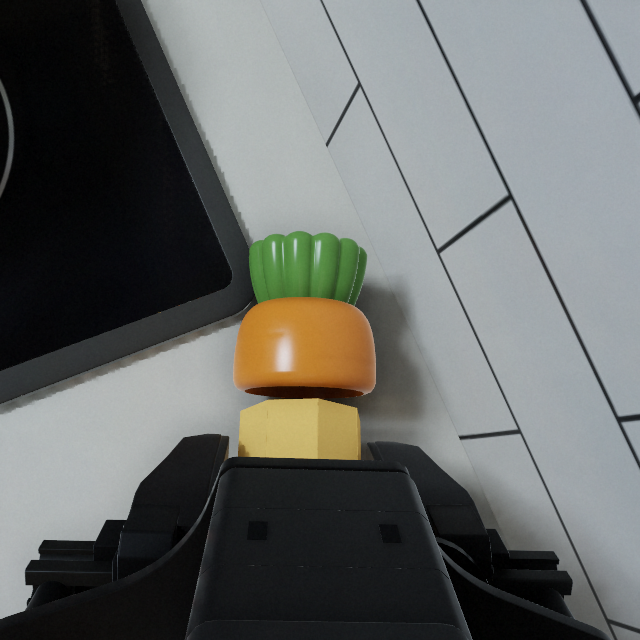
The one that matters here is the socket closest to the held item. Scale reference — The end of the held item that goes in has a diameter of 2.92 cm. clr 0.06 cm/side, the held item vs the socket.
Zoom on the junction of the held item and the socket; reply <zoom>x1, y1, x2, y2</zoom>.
<zoom>190, 270, 450, 530</zoom>
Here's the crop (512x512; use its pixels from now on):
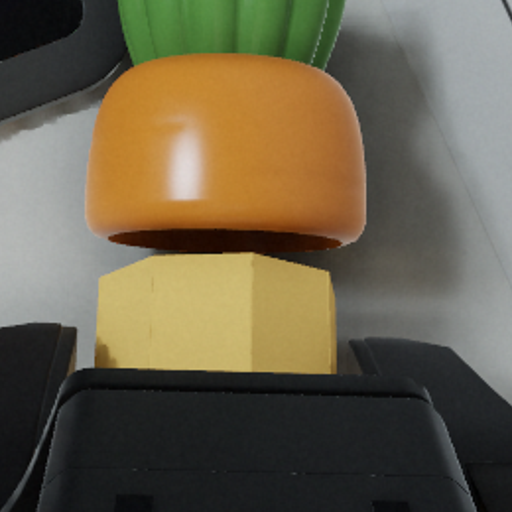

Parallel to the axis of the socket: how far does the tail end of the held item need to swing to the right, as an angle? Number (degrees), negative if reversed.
-0.1

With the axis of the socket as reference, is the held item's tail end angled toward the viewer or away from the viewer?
Toward

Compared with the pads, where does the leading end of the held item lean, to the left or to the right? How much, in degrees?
Left, 0.2°

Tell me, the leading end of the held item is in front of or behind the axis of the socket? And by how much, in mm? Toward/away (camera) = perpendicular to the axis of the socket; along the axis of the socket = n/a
Unclear from this view: probably between 4.0 mm in front and 8.0 mm behind. A closer look or another angle would help.

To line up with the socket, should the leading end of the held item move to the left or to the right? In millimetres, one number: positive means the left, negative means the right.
-0.5
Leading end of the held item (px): (219, 287)
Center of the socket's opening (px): (224, 241)
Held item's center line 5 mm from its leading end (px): (219, 325)
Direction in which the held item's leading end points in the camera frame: [0.01, -0.92, 0.40]
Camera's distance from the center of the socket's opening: 17.5 cm
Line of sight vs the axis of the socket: 84.3°
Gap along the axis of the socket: 5.9 mm
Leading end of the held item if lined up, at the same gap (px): (223, 287)
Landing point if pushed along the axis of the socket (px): (221, 241)
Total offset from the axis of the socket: 0.5 mm
